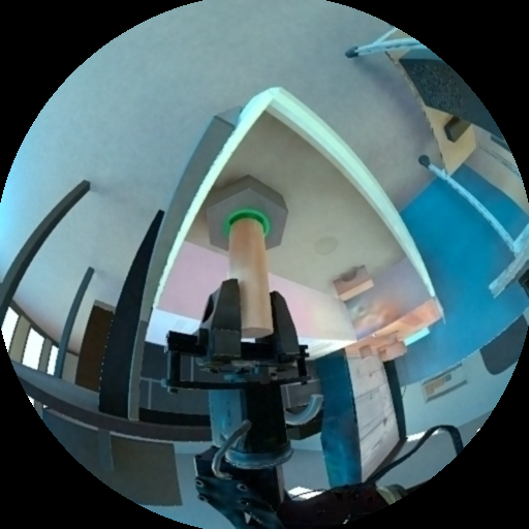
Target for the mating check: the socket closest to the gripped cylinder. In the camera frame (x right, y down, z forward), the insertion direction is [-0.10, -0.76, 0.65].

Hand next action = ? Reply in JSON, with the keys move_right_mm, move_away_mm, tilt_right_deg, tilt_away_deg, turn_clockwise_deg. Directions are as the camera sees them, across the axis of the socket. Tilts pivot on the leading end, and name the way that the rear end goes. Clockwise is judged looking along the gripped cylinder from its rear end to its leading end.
{"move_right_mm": 0.0, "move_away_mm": 0.4, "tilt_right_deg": 1, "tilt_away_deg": -6, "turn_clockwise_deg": 0}
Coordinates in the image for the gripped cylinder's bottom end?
(246, 230)
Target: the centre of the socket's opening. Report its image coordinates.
(246, 228)
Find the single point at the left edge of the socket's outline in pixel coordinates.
(227, 229)
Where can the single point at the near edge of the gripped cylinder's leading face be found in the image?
(246, 218)
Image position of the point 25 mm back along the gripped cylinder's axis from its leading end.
(247, 252)
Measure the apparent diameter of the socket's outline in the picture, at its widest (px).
39
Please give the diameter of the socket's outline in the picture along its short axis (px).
30
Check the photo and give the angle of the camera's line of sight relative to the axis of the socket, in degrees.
38
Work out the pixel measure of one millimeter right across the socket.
1.1
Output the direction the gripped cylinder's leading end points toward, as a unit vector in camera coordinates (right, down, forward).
[-0.07, -0.82, 0.57]
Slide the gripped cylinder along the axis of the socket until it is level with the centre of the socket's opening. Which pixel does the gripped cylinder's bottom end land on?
(246, 228)
